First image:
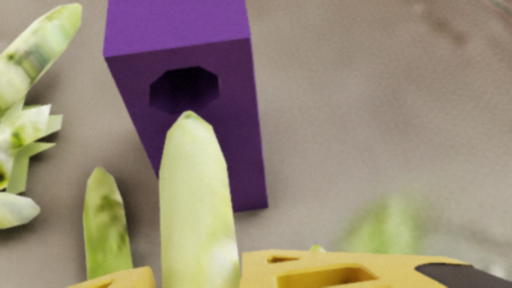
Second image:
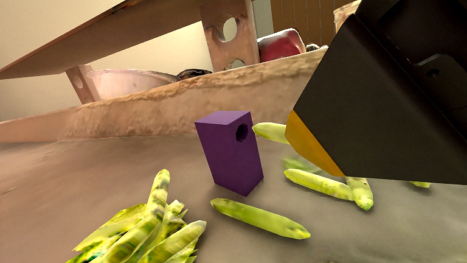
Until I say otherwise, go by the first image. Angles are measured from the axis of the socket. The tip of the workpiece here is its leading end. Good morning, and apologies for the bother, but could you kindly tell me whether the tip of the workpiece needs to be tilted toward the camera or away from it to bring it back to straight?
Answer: Away
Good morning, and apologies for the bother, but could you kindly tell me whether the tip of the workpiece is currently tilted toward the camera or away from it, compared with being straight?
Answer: Toward
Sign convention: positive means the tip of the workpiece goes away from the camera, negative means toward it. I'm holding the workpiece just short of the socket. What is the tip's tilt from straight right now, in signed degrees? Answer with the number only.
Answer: -7
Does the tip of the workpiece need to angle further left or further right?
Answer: Further right
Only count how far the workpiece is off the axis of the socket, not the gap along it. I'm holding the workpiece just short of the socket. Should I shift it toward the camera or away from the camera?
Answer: I should shift it away from the camera.
